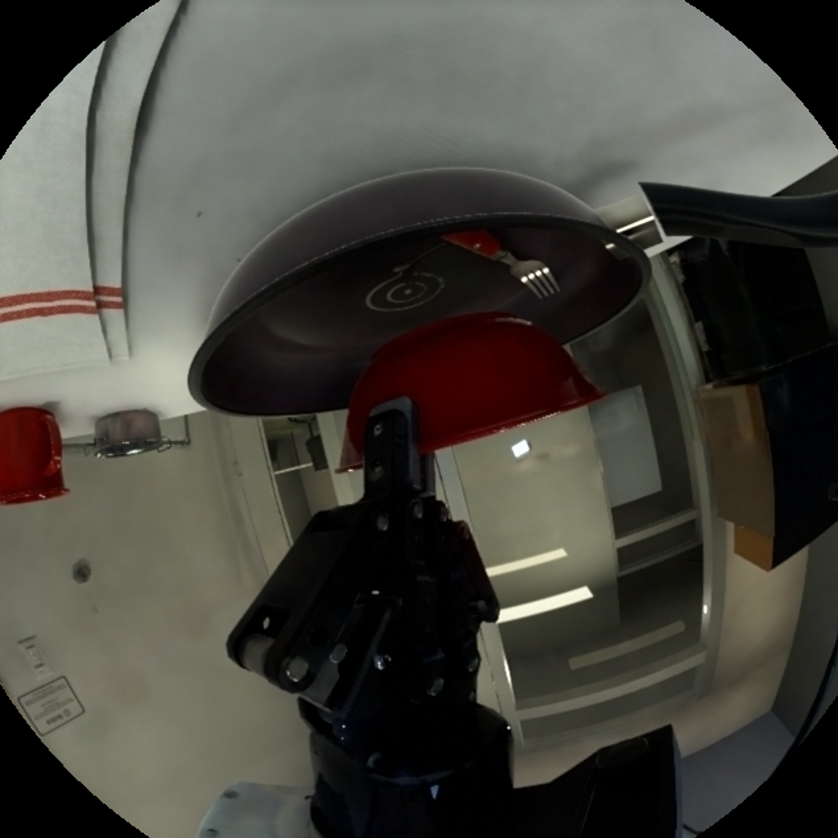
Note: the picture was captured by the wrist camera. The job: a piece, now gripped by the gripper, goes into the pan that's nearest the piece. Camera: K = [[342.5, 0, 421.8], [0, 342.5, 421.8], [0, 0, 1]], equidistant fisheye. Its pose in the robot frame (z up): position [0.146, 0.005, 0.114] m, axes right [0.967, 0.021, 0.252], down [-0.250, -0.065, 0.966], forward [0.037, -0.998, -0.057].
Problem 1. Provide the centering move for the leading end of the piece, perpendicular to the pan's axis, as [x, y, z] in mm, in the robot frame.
[-8.4, -36.1, 0.0]
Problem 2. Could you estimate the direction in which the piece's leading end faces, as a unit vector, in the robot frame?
[-0.02, 0.00, -1.00]
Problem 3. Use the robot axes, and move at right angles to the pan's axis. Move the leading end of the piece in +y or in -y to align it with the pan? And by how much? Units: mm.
Hard to tell from this view: probably between 44 mm -y and 28 mm -y. I'd look again from closer, or from another side.
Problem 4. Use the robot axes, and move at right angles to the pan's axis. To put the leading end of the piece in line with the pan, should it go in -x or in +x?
-x
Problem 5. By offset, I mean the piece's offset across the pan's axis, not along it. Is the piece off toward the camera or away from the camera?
toward the camera
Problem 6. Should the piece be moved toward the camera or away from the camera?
away from the camera
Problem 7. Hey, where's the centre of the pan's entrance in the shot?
[429, 359]
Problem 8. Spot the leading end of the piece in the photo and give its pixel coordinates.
[445, 344]
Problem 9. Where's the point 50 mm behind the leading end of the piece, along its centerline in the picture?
[469, 424]
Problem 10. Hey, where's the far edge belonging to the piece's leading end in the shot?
[448, 360]
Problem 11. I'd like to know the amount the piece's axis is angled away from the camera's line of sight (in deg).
75.3°
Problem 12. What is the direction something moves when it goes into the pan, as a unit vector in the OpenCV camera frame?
[-0.25, -0.97, 0.06]
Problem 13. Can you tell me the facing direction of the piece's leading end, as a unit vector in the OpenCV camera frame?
[-0.27, -0.96, 0.06]
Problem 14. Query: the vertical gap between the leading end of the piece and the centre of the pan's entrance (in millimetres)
2 mm
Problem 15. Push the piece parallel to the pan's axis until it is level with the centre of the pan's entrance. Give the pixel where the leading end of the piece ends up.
[445, 341]
